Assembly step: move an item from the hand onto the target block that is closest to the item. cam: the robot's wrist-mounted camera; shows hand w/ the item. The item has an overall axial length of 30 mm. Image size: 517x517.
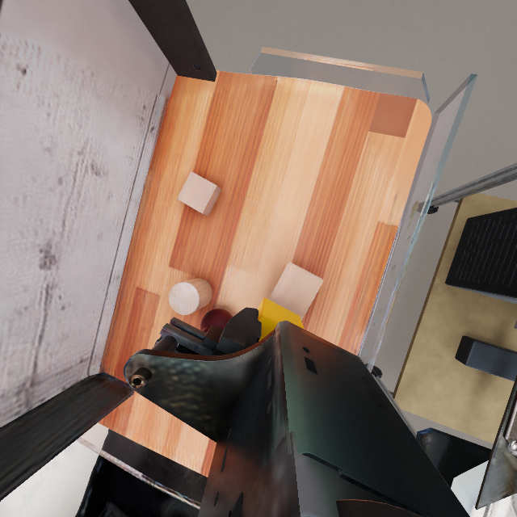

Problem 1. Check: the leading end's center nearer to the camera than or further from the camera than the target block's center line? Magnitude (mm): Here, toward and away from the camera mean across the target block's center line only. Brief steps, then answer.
Leading end at [271, 324], target block at [286, 307]
Gap along the axis ≈ 15.4 mm
Pushed straight on, it lands at [274, 317]
Its miss has a component of 13.8 px further from the camera
Scale that way ≈ 1.33 px/mm
Offset = 13.8 / 1.33 = 10.4 mm
Answer: further, 10.4 mm

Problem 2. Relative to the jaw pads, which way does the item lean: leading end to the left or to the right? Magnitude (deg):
0 degrees
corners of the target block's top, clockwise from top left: [288, 262], [324, 280], [284, 352], [250, 332]
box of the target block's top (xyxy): [250, 262, 324, 352]
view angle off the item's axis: 25 degrees
